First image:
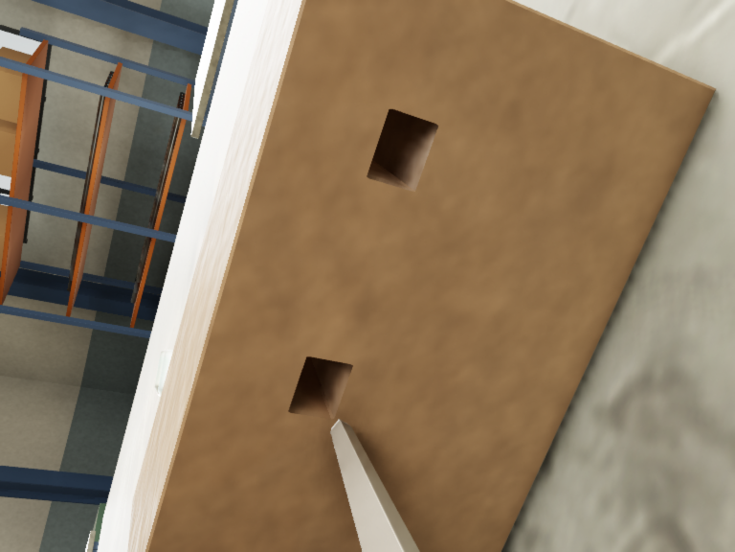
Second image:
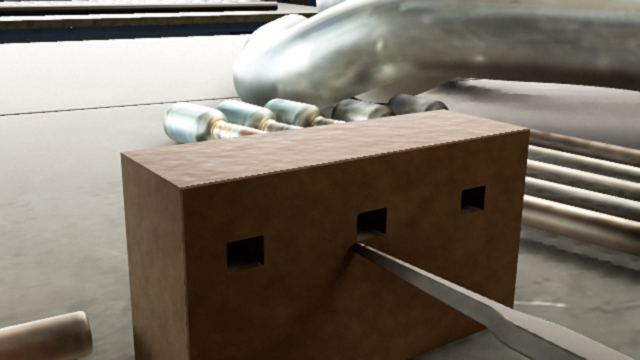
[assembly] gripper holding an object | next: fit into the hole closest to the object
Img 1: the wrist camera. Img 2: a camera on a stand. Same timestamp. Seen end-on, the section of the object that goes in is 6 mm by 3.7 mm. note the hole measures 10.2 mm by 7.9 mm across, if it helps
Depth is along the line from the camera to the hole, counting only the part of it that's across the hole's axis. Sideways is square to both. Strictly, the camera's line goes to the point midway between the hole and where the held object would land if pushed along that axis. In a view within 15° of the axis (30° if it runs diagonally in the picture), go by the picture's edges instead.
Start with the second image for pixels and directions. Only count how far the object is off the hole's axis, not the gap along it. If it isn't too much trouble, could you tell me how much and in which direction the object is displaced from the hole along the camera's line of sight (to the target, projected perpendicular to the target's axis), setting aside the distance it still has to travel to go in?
2.4 mm toward the camera
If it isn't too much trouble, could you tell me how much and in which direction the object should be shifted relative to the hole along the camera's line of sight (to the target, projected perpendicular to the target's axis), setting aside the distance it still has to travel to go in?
2.4 mm away from the camera
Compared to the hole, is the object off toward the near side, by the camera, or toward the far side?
Toward the near side, 2.4 mm.
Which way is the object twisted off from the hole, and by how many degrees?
Clockwise, 20.6°
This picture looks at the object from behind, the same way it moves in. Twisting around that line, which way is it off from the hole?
Clockwise.
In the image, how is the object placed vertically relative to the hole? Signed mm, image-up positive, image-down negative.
-7.3 mm
